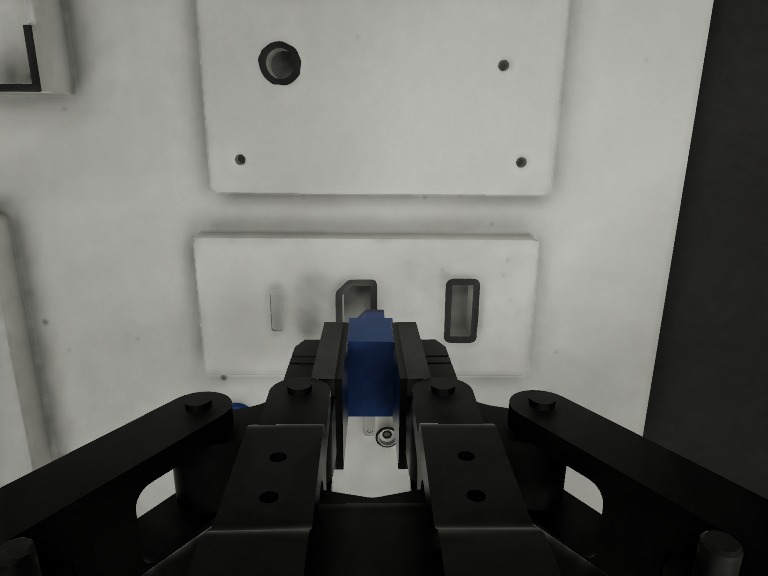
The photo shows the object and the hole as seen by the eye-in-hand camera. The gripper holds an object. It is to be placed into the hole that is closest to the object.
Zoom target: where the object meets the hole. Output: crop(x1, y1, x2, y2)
crop(290, 220, 490, 420)
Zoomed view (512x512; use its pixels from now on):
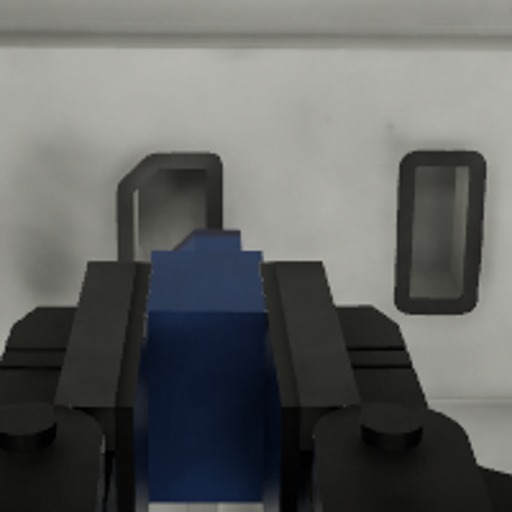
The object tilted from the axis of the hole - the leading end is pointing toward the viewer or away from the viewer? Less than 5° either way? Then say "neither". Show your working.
If it were straight, the object would be seen about 22° from end-on
It's seen about 23° from end-on
Its tail end leans 23 - 22 = 1° away from the viewer, so its leading end points toward the viewer
Answer: neither
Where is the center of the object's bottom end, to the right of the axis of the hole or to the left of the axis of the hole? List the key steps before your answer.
Leading end at (205, 300), hole at (170, 233)
Gap along the axis ≈ 31.1 mm
Pushed straight in, it lands at (206, 213)
Its miss has a component of 35.7 px to the right
Scale that way ≈ 7.38 px/mm
Offset = 35.7 / 7.38 = 4.8 mm
Answer: right
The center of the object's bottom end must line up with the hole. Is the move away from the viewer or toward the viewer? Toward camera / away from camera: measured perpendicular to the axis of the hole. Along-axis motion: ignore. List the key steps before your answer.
Leading end at (205, 300), hole at (170, 233)
Gap along the axis ≈ 31.1 mm
Pushed straight in, it lands at (206, 213)
Its miss has a component of 21.9 px toward the viewer
Scale that way ≈ 6.97 px/mm
Offset = 21.9 / 6.97 = 3.1 mm
Answer: away
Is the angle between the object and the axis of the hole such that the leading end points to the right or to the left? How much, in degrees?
0°
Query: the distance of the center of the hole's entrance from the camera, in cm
20.2 cm
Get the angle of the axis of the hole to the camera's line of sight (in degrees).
20
